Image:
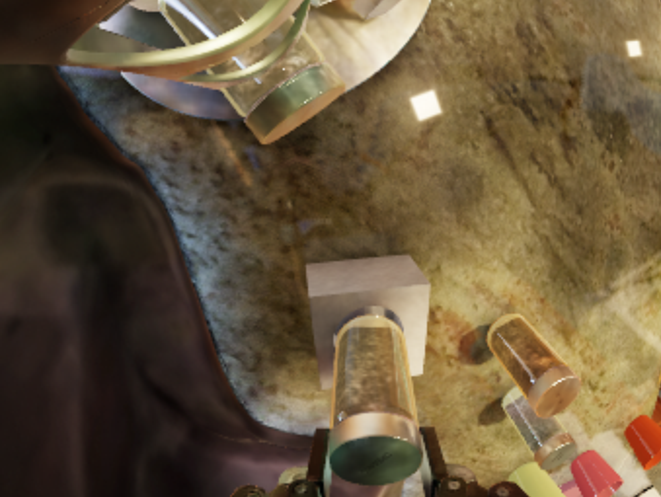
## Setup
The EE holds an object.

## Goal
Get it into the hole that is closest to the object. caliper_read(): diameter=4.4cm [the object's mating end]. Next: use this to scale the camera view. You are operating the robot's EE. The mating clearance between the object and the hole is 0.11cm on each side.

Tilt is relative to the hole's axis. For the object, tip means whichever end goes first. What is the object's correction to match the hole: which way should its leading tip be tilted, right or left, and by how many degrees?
Left, 10 degrees
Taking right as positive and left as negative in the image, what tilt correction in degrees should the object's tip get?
-10°
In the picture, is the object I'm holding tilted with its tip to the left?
No
